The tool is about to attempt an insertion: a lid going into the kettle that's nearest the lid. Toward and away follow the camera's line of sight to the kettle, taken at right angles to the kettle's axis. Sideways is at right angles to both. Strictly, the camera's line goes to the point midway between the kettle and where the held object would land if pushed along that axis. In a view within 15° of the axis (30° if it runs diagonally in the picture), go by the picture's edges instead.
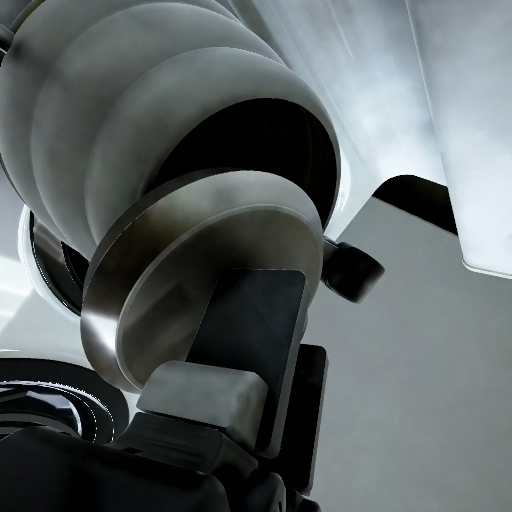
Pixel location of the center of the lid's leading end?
(209, 279)
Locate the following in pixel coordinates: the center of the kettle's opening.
(253, 218)
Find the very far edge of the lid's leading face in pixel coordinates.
(261, 318)
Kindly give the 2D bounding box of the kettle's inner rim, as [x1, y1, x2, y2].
[141, 97, 334, 309]
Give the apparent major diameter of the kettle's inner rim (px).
233 px
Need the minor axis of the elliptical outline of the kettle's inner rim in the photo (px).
168 px
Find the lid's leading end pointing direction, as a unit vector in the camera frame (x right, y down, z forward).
[-0.55, -0.50, 0.66]
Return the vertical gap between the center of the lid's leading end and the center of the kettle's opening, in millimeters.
5.5 mm
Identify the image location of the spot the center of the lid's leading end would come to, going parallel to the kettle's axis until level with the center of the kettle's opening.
(202, 271)
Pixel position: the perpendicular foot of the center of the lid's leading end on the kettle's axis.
(262, 225)
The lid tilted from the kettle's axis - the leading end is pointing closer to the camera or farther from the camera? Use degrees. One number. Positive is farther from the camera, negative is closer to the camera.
+1
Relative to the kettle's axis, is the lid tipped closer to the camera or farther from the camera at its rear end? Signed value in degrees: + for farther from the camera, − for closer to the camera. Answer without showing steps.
-1
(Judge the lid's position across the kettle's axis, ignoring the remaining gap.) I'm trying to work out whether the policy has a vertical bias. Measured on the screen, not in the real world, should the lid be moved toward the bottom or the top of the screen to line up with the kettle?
Top
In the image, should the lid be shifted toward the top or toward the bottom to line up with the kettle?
Toward the top
